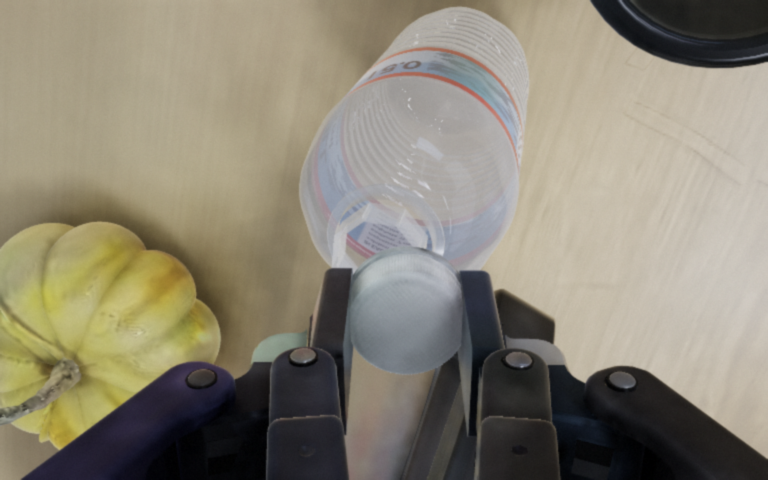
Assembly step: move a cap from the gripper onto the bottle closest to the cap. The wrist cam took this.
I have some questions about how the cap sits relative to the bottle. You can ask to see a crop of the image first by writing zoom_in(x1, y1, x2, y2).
zoom_in(210, 160, 520, 470)
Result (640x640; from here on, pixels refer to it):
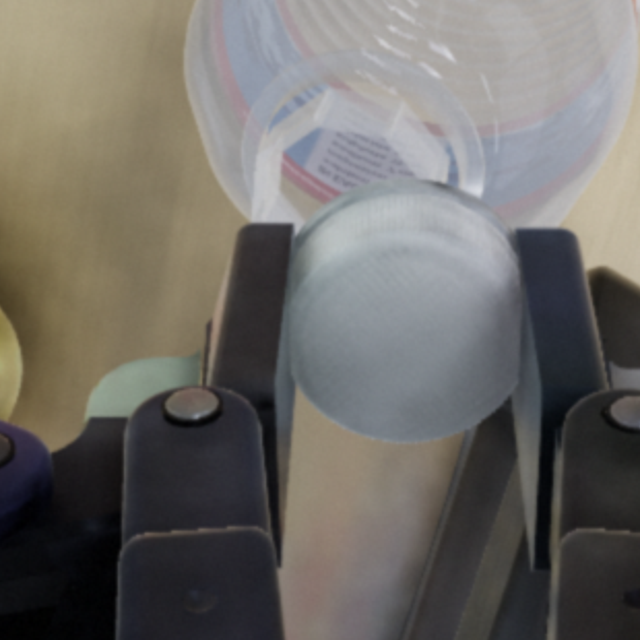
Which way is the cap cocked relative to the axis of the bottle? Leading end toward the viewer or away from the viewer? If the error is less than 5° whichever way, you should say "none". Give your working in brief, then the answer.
Leading end at (405, 288)
10 mm back along its center line: (406, 332)
If it were straight, that would be at (390, 332)
The difference has a component of 4.8 px toward the viewer
At about 7.6 px/mm, that's 4.8 / 7.6 = 0.6 mm
Its rear end leans asin(0.6 / 10) = 3° that way, so its leading end points away from the viewer
Final answer: none
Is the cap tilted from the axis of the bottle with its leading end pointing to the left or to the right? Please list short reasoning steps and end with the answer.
Leading end at (405, 288)
10 mm back along its center line: (406, 332)
If it were straight, that would be at (390, 332)
The difference has a component of 15.2 px to the right
At about 8.97 px/mm, that's 15.2 / 8.97 = 1.7 mm
Its rear end leans asin(1.7 / 10) = 10° that way, so its leading end points to the left
Final answer: Left
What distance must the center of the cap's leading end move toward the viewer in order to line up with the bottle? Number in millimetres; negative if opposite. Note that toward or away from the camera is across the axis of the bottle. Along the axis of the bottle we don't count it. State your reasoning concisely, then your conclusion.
Leading end at (405, 288), bottle at (343, 205)
Gap along the axis ≈ 4.4 mm
Pushed straight on, it lands at (411, 270)
Its miss has a component of 35.5 px away from the viewer
Scale that way ≈ 7.32 px/mm
Offset = 35.5 / 7.32 = 4.8 mm
Final answer: 4.8
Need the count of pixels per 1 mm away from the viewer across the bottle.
7.4
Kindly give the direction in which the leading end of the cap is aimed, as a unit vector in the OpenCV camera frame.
[0.01, -0.42, 0.91]
